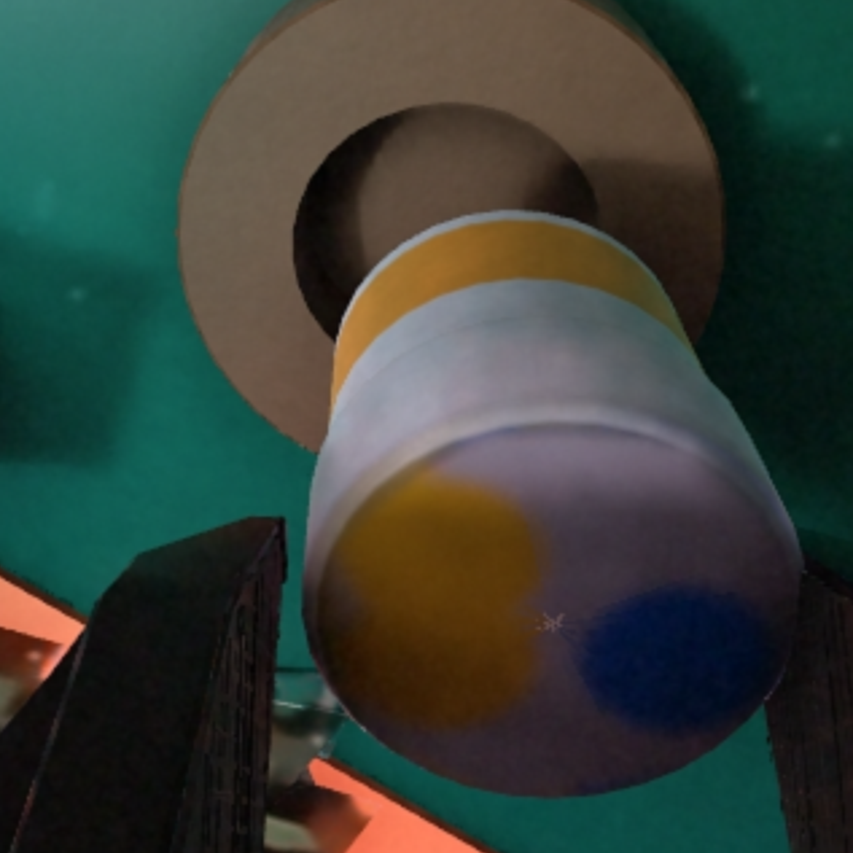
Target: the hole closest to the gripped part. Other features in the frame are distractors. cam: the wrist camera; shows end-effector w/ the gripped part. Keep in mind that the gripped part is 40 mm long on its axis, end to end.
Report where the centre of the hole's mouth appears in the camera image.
x=446, y=250
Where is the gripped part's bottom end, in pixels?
x=505, y=361
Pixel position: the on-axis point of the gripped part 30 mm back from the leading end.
x=528, y=545
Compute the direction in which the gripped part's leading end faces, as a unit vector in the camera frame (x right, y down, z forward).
[0.06, -0.43, 0.90]
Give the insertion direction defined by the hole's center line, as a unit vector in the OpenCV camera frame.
[0.08, -0.40, 0.91]
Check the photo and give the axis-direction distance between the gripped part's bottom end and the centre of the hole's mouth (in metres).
0.0218 m
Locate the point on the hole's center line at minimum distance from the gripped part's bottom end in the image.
x=446, y=331
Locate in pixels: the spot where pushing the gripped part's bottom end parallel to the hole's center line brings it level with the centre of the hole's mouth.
x=498, y=276
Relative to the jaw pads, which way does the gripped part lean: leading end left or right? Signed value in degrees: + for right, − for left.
0
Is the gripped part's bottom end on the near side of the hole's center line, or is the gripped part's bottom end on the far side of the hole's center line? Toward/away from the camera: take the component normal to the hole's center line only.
Far side
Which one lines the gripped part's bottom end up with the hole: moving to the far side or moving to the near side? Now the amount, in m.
Near side, 0.0032 m
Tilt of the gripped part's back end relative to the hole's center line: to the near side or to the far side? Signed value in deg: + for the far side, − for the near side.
+2
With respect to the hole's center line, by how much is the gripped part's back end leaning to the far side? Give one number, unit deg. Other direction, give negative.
+2
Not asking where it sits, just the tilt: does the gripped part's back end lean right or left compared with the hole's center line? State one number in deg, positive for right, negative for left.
+1
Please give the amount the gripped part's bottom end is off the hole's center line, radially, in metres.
0.0062 m
